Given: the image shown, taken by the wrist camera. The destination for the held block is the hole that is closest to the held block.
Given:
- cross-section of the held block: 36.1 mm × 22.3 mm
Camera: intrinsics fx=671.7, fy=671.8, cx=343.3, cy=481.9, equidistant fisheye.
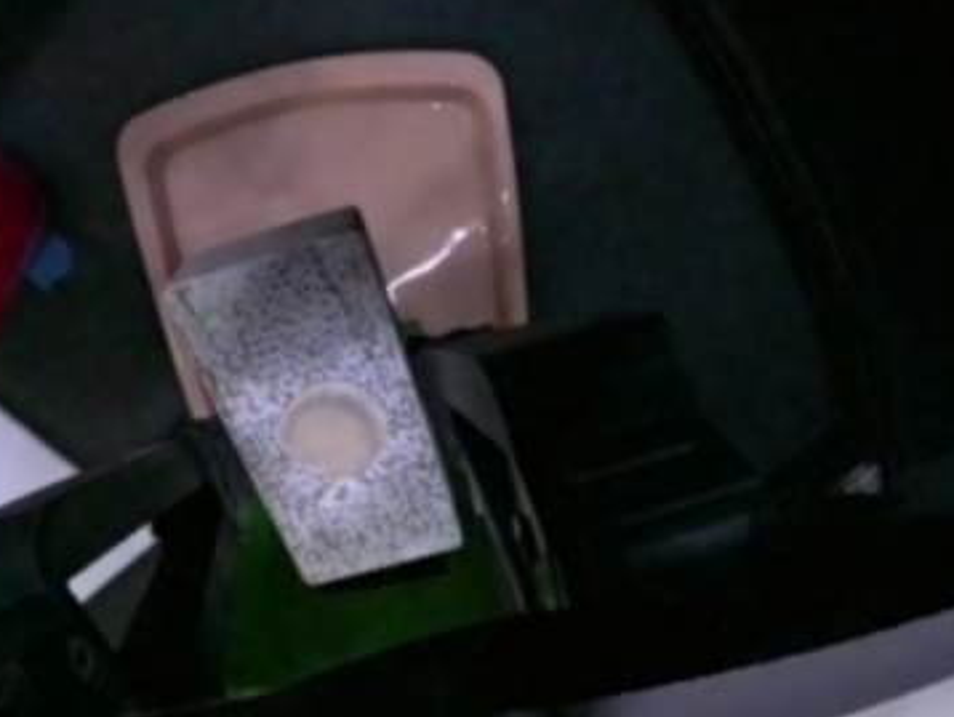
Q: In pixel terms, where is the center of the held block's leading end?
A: [382, 536]
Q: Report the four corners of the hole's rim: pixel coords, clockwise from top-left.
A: [304, 537], [439, 515], [452, 576], [303, 599]
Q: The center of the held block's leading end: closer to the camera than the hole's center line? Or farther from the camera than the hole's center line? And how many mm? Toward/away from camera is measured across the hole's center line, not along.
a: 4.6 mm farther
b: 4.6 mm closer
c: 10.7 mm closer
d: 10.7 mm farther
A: c
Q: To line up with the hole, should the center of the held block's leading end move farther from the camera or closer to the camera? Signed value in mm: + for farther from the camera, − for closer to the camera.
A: 10.7
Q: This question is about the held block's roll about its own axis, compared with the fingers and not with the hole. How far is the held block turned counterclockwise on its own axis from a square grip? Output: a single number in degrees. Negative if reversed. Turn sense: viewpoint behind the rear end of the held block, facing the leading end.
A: -0.8
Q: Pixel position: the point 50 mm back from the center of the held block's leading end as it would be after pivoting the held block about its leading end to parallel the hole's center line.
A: [340, 340]
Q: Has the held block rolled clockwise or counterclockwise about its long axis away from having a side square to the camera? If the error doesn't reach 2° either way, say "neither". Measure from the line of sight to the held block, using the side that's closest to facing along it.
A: clockwise
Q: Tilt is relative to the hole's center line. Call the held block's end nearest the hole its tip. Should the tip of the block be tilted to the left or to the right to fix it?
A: The tip should be tilted to the left.
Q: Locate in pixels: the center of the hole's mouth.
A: [374, 555]
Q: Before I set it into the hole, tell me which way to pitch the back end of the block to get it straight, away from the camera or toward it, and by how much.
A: Toward the camera by 2.7°
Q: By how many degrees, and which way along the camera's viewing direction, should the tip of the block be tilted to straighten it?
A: 2.7° away from the camera
